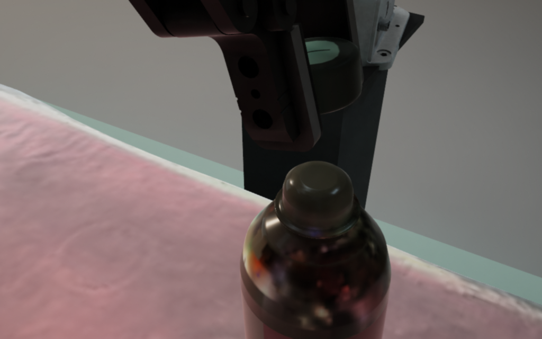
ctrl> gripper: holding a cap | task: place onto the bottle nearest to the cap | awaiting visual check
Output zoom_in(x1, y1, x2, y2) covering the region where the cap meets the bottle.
zoom_in(210, 0, 430, 220)
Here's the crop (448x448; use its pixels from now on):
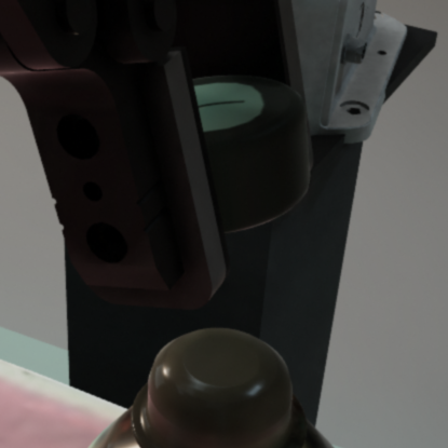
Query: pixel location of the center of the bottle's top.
(222, 360)
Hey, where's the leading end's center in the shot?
(216, 196)
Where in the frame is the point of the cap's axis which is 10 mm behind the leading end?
(211, 137)
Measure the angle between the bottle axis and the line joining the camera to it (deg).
49°
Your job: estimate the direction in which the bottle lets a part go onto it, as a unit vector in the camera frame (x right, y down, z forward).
[-0.01, 0.76, 0.65]
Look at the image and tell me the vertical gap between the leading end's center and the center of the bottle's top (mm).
33 mm
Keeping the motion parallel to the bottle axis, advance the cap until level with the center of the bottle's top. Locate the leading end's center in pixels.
(205, 352)
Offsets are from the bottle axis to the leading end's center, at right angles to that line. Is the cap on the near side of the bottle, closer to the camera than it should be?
No
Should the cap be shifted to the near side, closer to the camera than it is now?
Yes
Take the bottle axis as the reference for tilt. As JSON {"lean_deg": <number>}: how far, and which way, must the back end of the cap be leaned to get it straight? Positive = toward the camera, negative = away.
{"lean_deg": 5}
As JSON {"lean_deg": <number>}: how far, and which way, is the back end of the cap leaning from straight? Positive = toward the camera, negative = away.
{"lean_deg": -5}
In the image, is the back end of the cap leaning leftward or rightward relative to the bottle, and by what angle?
Leftward, 8°
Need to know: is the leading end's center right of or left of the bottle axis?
left
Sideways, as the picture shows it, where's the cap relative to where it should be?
Too far left
